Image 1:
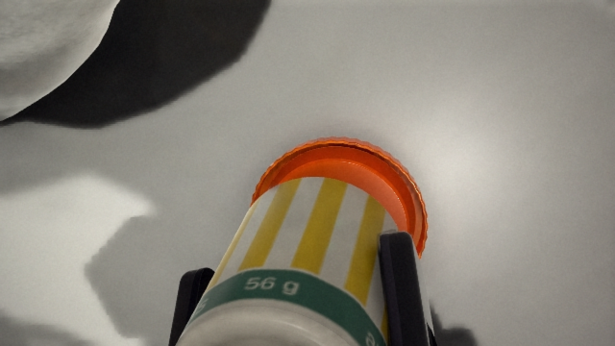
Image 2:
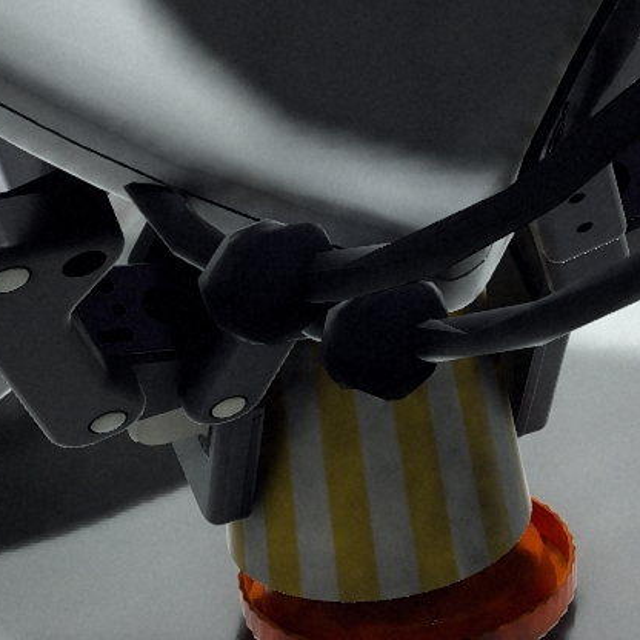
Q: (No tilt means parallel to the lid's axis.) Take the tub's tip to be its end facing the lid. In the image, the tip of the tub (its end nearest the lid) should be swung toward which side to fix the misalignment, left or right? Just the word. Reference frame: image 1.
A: left
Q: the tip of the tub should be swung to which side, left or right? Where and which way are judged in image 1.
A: left
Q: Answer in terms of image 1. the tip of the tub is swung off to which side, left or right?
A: right
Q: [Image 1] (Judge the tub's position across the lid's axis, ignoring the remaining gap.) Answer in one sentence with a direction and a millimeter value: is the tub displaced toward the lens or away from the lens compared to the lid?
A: It is displaced 5.2 mm away from the lens.
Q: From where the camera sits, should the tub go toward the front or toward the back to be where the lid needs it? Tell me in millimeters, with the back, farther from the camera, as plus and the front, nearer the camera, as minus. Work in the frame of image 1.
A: -5.2 mm
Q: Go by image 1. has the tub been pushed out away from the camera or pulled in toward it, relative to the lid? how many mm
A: pushed out away from the camera, 5.2 mm
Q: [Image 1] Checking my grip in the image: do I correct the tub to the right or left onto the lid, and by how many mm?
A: Right, 2.7 mm
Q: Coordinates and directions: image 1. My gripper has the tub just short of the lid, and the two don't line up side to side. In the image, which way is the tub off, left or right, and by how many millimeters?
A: Left, 2.7 mm
